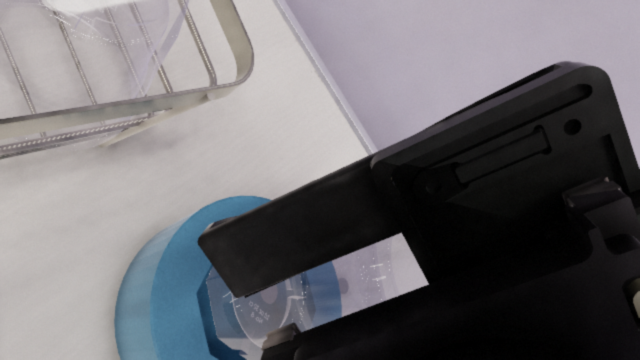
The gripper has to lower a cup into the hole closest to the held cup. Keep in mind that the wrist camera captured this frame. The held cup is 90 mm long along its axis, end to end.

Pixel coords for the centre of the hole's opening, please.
(261, 302)
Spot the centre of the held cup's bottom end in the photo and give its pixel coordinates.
(256, 292)
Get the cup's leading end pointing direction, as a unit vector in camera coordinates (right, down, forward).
[-0.81, 0.26, 0.52]
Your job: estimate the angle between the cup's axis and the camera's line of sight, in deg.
47
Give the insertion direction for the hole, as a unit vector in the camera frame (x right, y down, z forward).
[-0.66, 0.30, 0.70]
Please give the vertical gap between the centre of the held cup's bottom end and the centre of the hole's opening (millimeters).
19.2
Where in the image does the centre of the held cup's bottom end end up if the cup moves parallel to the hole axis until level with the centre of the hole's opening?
(237, 296)
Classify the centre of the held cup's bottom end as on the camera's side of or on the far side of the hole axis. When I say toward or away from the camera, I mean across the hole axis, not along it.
Camera's side
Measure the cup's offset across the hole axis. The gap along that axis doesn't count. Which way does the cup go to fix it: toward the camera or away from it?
Away from the camera, 15.2 mm.
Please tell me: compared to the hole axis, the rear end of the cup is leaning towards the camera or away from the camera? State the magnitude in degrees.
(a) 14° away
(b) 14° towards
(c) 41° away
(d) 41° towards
a
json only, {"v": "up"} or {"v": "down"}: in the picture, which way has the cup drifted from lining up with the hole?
{"v": "up"}
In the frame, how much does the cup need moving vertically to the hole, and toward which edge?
5.4 mm, toward the bottom edge
